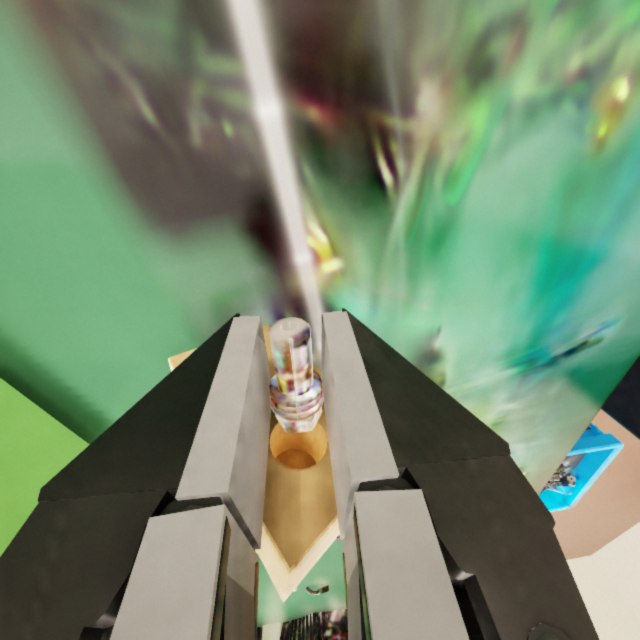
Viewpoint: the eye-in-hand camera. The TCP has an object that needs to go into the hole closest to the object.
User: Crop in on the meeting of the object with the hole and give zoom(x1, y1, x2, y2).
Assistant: zoom(200, 310, 400, 510)
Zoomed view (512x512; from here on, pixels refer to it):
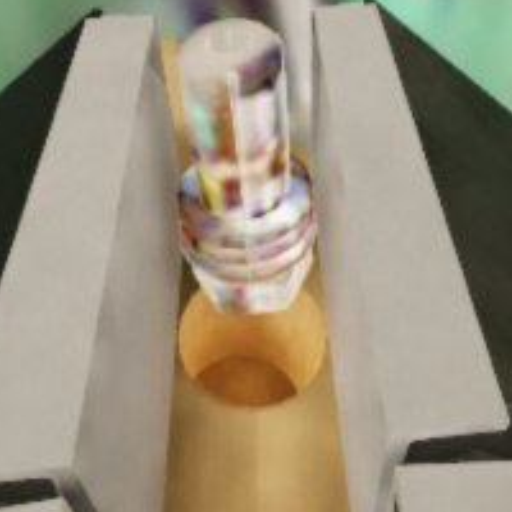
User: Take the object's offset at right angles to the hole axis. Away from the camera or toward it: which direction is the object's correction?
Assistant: Toward the camera.
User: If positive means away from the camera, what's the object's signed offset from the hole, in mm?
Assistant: +5.1 mm
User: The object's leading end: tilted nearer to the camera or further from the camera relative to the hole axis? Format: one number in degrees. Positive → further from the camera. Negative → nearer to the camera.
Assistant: -1
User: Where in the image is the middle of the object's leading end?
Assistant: (254, 271)
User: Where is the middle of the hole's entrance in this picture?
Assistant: (253, 331)
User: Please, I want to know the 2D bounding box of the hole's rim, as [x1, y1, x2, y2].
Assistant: [178, 268, 325, 409]
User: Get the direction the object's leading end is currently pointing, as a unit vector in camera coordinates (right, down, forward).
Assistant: [0.03, 0.86, 0.50]
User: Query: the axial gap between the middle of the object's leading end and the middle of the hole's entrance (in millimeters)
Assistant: 3.5 mm
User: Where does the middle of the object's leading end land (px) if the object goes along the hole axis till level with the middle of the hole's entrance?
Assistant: (251, 290)
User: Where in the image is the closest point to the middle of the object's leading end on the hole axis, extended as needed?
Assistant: (255, 312)
